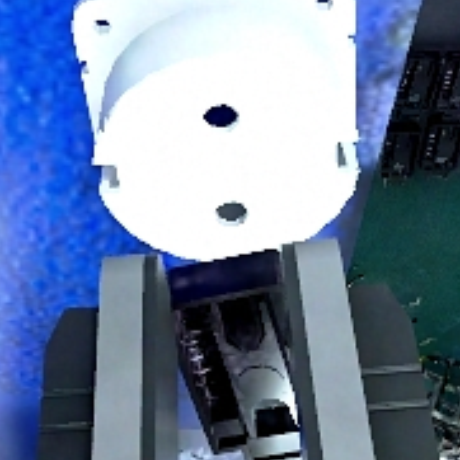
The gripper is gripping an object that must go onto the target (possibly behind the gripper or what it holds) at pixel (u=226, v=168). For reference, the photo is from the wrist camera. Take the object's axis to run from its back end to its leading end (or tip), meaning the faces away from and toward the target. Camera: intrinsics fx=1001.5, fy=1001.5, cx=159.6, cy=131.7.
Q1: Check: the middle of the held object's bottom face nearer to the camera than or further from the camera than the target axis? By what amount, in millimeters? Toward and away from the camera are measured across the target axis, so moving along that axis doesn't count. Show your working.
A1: Leading end at [250, 346], target at [226, 168]
Gap along the axis ≈ 25.9 mm
Pushed straight on, it lands at [240, 223]
Its miss has a component of 55.4 px further from the camera
Scale that way ≈ 4.76 px/mm
Offset = 55.4 / 4.76 = 11.6 mm
Answer: Further, 11.6 mm
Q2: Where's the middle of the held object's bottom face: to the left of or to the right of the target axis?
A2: Right
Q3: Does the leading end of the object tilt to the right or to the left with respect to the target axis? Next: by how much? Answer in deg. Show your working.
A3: Leading end at [250, 346]
10 mm back along its center line: [253, 400]
If it were straight, that would be at [255, 404]
The difference has a component of 1.5 px to the left
At about 7.5 px/mm, that's 1.5 / 7.5 = 0.2 mm
Its back end leans asin(0.2 / 10) = 1° that way, so its leading end points to the right
Answer: Right, 1°
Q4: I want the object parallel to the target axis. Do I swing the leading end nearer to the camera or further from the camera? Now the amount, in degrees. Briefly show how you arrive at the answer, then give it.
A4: Leading end at [250, 346]
10 mm back along its center line: [253, 400]
If it were straight, that would be at [255, 404]
The difference has a component of 4.1 px nearer to the camera
At about 4.73 px/mm, that's 4.1 / 4.73 = 0.9 mm
Its back end leans asin(0.9 / 10) = 5° that way, so its leading end points further from the camera
Answer: Nearer, 5°
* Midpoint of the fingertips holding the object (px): [227, 333]
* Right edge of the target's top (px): [361, 158]
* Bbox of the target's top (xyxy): [94, 57, 357, 263]
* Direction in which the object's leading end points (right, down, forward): [0.04, -0.54, 0.84]
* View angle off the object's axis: 44°
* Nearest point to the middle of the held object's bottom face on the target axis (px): [235, 290]
